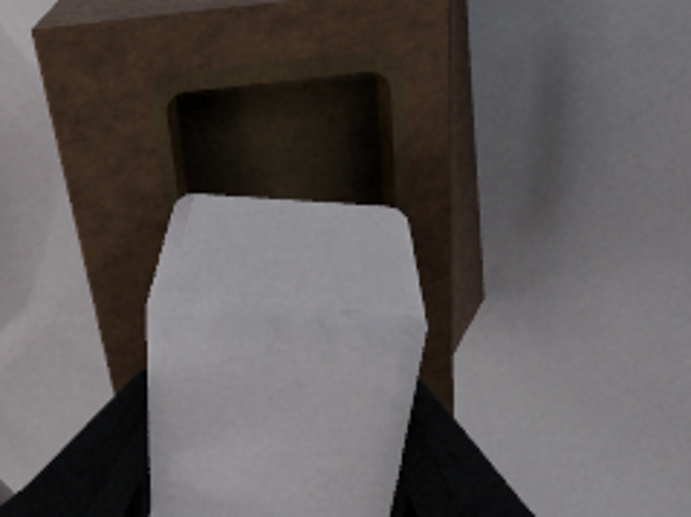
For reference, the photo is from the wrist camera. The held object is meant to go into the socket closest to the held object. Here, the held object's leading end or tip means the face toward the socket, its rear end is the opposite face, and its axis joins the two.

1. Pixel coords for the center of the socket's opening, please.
(288, 239)

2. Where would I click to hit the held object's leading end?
(277, 337)

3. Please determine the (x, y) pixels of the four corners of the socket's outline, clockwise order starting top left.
(155, 95), (390, 69), (401, 361), (203, 379)

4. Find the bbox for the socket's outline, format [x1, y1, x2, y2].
[155, 69, 401, 379]

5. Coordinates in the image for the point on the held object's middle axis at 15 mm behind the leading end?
(273, 415)

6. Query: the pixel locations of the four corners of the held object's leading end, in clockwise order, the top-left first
(167, 187), (409, 203), (368, 459), (174, 441)

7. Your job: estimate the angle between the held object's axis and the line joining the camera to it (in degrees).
44

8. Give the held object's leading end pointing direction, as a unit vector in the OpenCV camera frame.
[0.09, -0.49, 0.87]

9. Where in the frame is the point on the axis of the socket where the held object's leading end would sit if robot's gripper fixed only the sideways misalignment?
(293, 288)

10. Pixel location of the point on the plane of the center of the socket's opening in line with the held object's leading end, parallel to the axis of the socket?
(274, 284)

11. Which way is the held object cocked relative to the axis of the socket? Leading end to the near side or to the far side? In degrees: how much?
6 deg to the near side

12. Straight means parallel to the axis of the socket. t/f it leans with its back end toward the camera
false

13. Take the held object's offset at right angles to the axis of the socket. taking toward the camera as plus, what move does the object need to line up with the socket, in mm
+8.8 mm

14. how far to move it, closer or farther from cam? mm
closer, 8.8 mm

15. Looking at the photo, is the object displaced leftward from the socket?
Yes

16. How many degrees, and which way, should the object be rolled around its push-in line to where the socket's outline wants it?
8° counterclockwise.

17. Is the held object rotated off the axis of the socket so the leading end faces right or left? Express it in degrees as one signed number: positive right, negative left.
5

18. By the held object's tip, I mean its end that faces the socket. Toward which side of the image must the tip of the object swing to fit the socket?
Left
